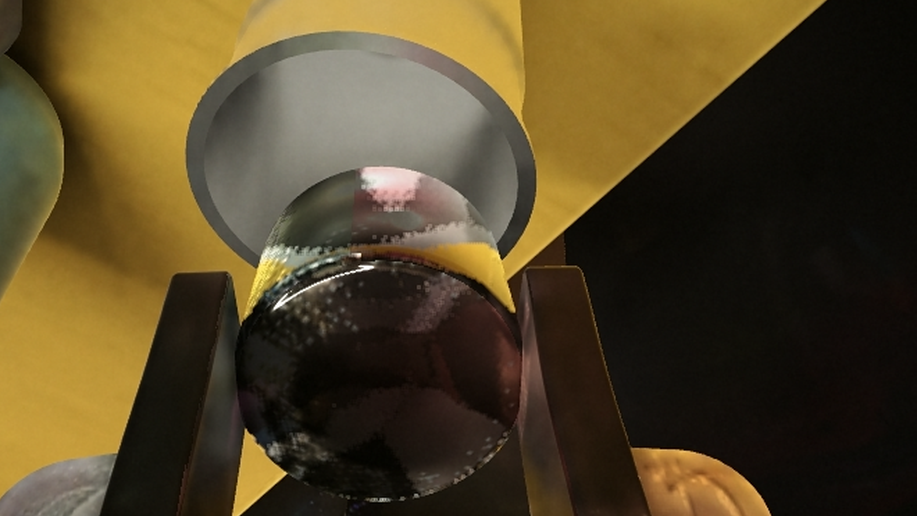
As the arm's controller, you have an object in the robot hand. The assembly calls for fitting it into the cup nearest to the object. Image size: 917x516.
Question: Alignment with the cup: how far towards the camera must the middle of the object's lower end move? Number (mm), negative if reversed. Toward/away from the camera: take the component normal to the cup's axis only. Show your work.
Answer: Leading end at [380, 278], cup at [359, 185]
Gap along the axis ≈ 15.6 mm
Pushed straight in, it lands at [390, 211]
Its miss has a component of 21.3 px away from the camera
Scale that way ≈ 4.49 px/mm
Offset = 21.3 / 4.49 = 4.7 mm
Answer: +4.7
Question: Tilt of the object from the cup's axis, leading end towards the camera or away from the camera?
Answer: Away
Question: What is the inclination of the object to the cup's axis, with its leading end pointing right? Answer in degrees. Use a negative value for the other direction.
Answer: -3
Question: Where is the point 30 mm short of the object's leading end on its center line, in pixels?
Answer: [379, 384]
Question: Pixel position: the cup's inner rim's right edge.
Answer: [514, 210]
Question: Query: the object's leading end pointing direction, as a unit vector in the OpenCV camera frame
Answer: [-0.01, -0.40, 0.92]
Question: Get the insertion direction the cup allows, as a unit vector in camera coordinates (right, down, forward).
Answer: [0.09, -0.69, 0.72]
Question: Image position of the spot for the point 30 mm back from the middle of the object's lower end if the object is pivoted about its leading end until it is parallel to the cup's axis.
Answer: [357, 443]
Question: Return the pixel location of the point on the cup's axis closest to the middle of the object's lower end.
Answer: [347, 251]
